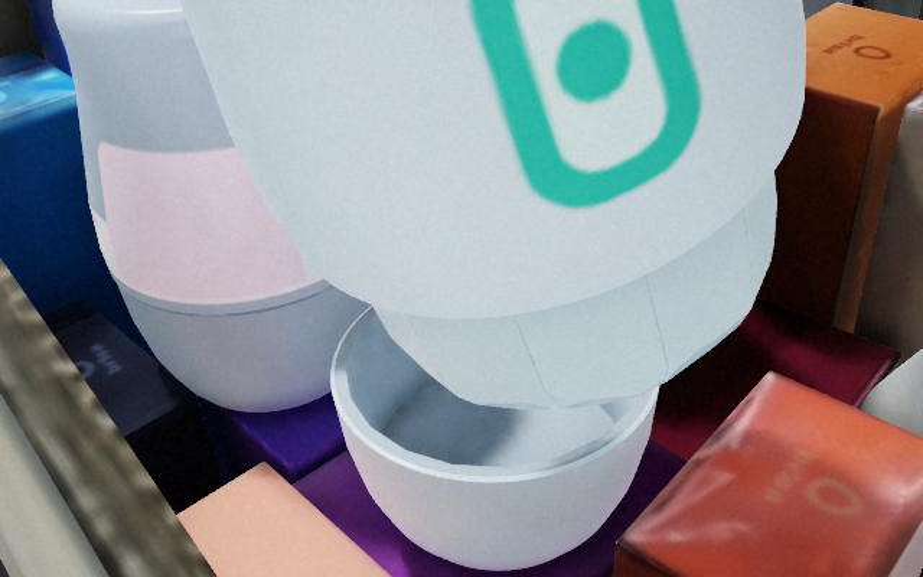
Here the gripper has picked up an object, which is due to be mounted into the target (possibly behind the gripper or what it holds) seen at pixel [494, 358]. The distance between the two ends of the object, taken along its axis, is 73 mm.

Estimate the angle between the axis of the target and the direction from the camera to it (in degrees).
50°
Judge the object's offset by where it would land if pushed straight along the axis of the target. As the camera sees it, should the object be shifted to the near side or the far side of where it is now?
the far side
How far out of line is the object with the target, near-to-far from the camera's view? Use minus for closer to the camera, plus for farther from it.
-25 mm
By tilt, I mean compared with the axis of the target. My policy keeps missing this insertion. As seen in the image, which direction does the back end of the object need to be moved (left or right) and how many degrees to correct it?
Right, 14 degrees
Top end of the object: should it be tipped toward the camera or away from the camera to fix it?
away
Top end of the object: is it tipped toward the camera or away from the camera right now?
toward
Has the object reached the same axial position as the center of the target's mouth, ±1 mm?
No
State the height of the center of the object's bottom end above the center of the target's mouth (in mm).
37 mm
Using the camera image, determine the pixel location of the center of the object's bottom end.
[570, 253]
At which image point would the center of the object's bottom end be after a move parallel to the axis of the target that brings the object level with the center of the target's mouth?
[567, 470]
